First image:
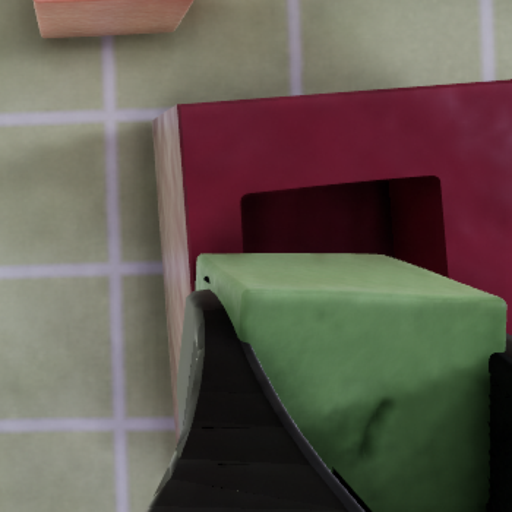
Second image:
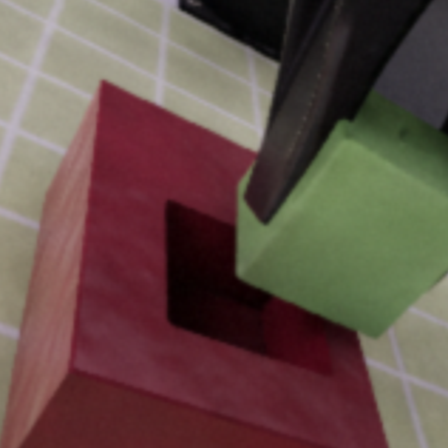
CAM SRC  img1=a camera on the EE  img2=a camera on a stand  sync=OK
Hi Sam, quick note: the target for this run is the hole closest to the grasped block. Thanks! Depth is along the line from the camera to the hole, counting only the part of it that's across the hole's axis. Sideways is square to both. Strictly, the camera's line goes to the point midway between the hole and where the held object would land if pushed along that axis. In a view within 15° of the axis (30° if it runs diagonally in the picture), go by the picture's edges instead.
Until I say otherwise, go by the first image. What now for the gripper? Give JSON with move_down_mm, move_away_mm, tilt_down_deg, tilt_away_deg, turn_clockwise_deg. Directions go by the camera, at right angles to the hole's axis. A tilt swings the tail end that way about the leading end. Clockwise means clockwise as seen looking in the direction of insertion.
{"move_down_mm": -15.8, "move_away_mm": 5.3, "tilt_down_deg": 0, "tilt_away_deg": 0, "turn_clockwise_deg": -6}
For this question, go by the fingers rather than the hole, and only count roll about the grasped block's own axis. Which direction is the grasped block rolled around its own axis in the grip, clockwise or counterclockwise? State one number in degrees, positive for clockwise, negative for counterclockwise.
1
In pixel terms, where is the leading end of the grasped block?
(288, 345)
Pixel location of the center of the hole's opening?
(345, 281)
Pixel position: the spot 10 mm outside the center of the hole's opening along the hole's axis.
(369, 290)
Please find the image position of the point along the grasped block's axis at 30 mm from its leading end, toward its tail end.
(359, 401)
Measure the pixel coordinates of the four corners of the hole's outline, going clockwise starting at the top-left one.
(236, 189), (439, 175), (456, 374), (251, 386)
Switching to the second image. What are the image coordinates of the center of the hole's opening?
(247, 285)
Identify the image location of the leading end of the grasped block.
(304, 259)
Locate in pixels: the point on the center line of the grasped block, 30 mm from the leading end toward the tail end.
(394, 155)
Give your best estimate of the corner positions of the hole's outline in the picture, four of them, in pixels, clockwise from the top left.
(165, 196), (308, 257), (337, 383), (166, 323)
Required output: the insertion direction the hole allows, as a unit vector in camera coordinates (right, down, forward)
[-0.48, 0.63, 0.61]
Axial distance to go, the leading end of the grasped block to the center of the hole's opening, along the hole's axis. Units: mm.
4.8 mm
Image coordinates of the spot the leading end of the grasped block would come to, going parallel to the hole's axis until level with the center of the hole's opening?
(292, 273)
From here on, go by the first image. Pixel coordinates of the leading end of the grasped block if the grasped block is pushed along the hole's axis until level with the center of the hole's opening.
(280, 339)
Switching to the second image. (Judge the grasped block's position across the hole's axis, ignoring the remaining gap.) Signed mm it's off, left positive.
-5.7 mm
